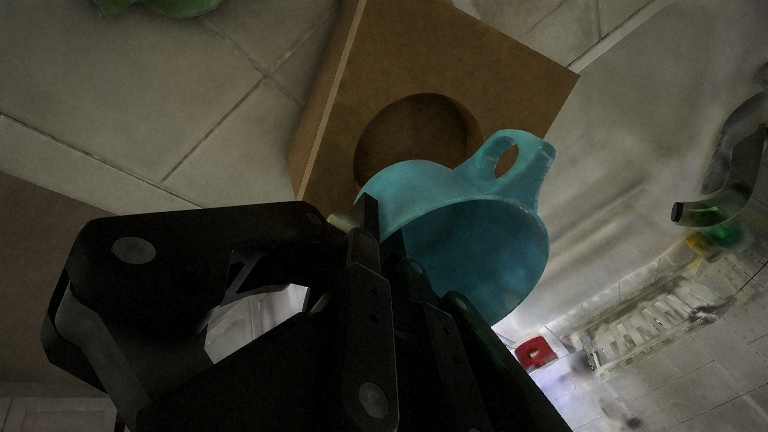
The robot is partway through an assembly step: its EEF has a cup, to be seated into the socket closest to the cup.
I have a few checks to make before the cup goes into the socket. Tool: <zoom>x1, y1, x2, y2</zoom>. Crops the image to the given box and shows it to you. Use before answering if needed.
<zoom>250, 60, 600, 410</zoom>
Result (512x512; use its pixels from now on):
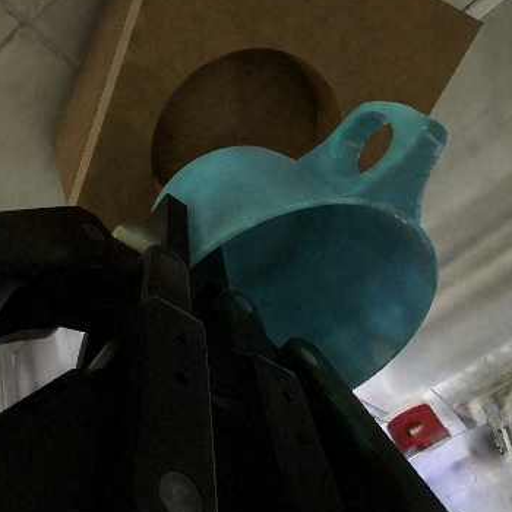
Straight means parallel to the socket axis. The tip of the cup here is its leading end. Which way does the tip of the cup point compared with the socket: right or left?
Left
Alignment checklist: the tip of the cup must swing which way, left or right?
right
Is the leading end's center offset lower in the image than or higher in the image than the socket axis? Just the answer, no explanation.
lower
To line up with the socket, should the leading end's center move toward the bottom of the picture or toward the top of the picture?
up
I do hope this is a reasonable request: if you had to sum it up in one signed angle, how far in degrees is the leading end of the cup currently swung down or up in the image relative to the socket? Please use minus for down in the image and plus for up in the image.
+8.5°
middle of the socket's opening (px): (249, 153)
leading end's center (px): (229, 217)
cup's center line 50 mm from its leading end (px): (275, 304)
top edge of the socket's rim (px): (255, 48)
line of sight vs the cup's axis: 40.3°
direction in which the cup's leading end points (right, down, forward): [-0.25, -0.59, 0.77]
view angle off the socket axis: 26.4°
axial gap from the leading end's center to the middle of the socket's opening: 9 mm
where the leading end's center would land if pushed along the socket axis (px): (223, 207)
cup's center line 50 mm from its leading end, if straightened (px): (268, 287)
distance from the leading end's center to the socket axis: 26 mm
